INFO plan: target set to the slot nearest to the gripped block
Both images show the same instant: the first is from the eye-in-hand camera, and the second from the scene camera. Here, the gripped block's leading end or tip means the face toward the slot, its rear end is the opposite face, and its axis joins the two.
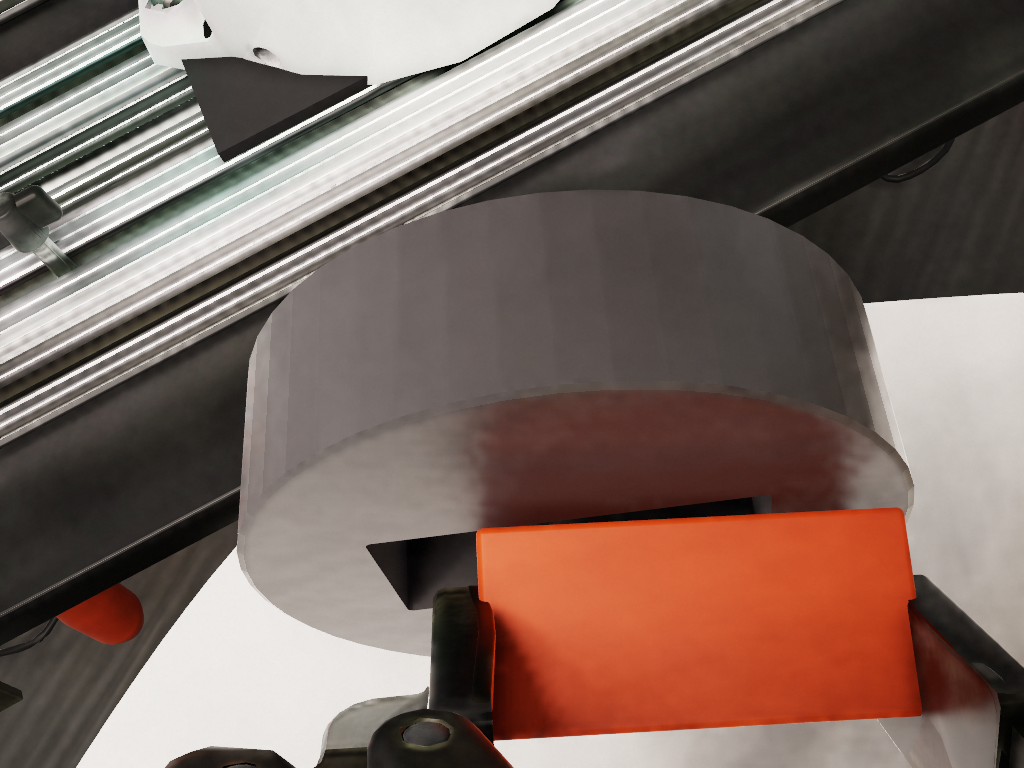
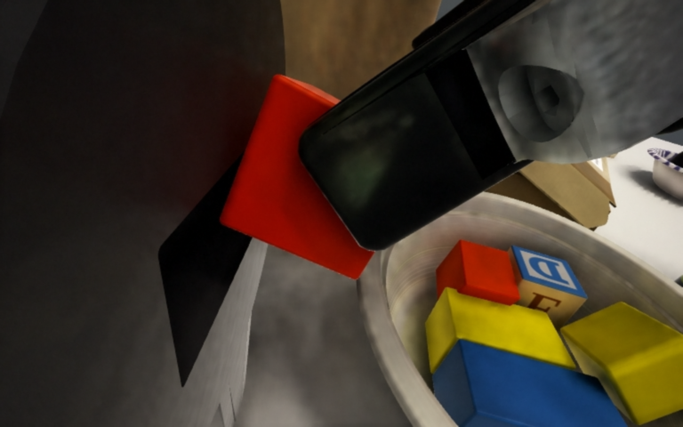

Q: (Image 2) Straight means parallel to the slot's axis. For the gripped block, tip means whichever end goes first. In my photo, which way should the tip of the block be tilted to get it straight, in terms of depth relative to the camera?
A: Away from the camera

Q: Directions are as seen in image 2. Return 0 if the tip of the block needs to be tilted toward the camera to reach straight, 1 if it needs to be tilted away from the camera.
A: 1

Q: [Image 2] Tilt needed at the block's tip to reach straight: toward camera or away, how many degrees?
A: Away, 4.3°

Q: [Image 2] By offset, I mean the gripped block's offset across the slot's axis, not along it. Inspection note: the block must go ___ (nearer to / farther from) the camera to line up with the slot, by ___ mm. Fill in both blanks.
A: Nearer to, 7.8 mm

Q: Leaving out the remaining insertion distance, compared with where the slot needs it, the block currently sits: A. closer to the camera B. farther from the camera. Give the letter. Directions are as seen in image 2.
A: B

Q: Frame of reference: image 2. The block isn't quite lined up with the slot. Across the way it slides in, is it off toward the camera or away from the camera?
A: away

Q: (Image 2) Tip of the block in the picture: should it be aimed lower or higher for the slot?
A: lower

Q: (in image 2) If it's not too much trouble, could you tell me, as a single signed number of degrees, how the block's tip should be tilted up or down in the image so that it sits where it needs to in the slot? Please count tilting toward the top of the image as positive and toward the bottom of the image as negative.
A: -15.4°

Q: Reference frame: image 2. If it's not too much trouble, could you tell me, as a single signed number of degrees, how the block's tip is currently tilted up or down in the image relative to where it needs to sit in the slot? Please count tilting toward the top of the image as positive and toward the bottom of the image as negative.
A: +15.4°

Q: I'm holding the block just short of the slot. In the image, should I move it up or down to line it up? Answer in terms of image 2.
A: down
